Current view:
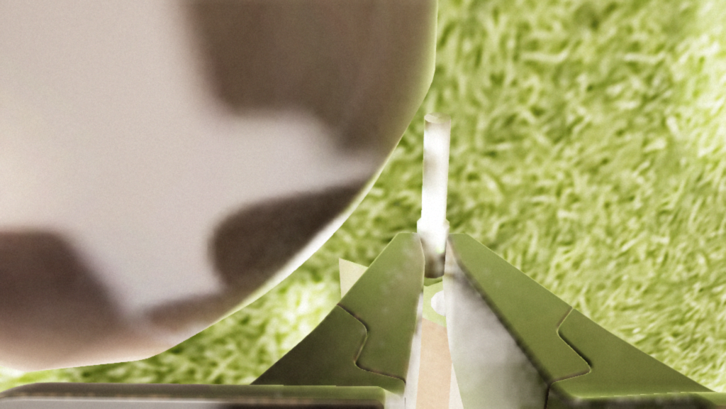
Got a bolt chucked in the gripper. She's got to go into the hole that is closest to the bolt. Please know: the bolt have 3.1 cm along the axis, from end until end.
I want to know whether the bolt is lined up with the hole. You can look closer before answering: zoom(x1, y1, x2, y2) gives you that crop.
zoom(290, 119, 580, 409)
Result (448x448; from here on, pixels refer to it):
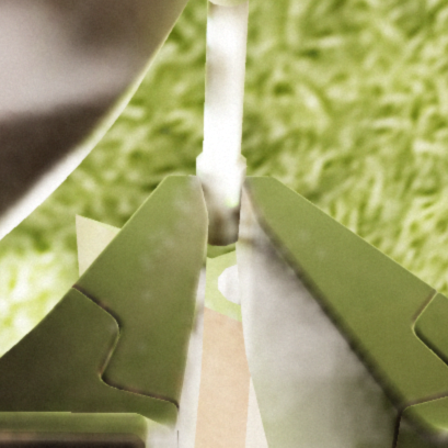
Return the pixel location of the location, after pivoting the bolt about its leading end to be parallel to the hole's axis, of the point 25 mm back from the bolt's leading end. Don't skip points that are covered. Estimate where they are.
[225, 48]
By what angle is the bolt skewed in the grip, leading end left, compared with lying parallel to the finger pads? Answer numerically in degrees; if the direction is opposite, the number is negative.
-1
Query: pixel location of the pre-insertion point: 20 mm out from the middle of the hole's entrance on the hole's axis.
[258, 159]
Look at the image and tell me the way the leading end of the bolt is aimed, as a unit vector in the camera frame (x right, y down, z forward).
[0.03, 0.84, 0.54]
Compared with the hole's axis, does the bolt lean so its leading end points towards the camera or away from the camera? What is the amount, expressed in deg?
0 degrees
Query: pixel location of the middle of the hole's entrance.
[250, 284]
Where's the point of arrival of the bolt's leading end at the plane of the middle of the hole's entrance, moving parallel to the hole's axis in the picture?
[215, 300]
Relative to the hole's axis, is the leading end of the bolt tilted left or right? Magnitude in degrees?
0 degrees
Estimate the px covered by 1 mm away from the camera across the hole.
5.1
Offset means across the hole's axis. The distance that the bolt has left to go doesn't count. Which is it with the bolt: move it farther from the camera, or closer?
Move it farther from the camera, 3.6 mm.
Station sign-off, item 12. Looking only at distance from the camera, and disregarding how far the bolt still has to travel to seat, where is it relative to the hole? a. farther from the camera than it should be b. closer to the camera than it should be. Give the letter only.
b
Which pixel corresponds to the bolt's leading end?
[218, 230]
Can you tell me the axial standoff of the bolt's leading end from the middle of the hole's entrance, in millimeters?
11.5 mm
